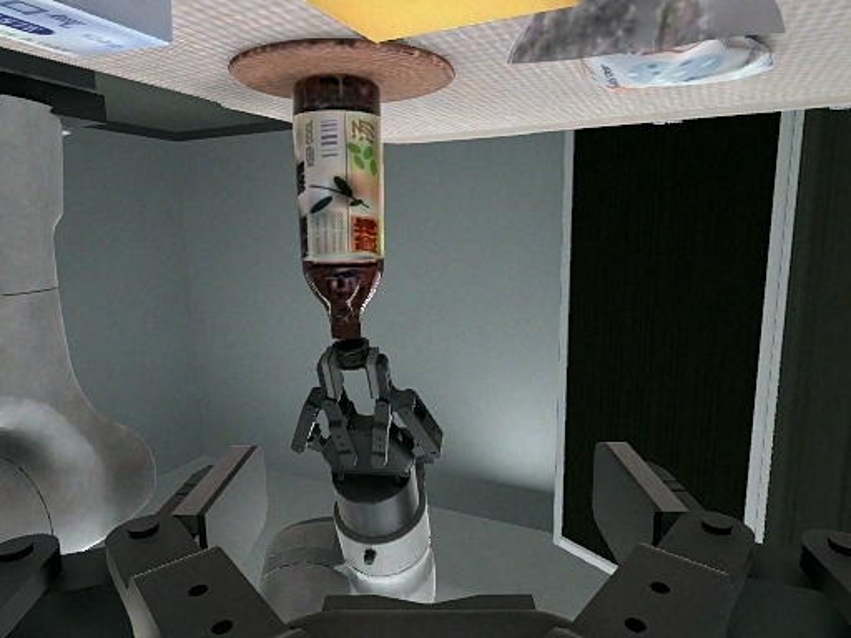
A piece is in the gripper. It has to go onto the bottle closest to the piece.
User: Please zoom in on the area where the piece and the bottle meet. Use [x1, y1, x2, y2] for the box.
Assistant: [240, 250, 410, 420]
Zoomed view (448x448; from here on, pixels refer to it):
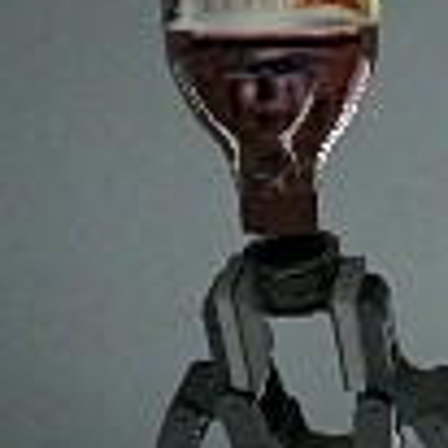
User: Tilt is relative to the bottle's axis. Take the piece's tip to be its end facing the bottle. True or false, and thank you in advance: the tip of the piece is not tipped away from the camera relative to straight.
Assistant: True
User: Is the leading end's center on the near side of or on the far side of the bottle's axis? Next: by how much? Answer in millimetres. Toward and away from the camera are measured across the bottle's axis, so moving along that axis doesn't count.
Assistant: Can't tell exactly from this view: somewhere between 17 mm to the near side and 11 mm to the far side. I'd look again from closer, or from another side.
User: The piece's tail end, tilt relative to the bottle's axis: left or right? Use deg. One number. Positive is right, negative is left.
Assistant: 5
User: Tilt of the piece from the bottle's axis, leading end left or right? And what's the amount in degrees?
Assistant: left, 5 degrees
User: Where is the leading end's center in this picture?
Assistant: x=290, y=248
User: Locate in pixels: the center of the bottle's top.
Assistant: x=279, y=228
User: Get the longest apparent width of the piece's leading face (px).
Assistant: 100 px
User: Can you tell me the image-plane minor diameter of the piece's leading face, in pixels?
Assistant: 41 px
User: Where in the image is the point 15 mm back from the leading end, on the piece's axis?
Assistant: x=297, y=293
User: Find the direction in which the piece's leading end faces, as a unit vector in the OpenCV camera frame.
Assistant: [-0.07, -0.92, -0.38]
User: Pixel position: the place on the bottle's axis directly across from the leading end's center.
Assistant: x=280, y=249
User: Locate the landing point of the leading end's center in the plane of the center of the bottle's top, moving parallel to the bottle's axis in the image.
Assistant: x=290, y=227
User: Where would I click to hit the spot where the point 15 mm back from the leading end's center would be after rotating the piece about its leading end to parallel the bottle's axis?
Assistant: x=292, y=297
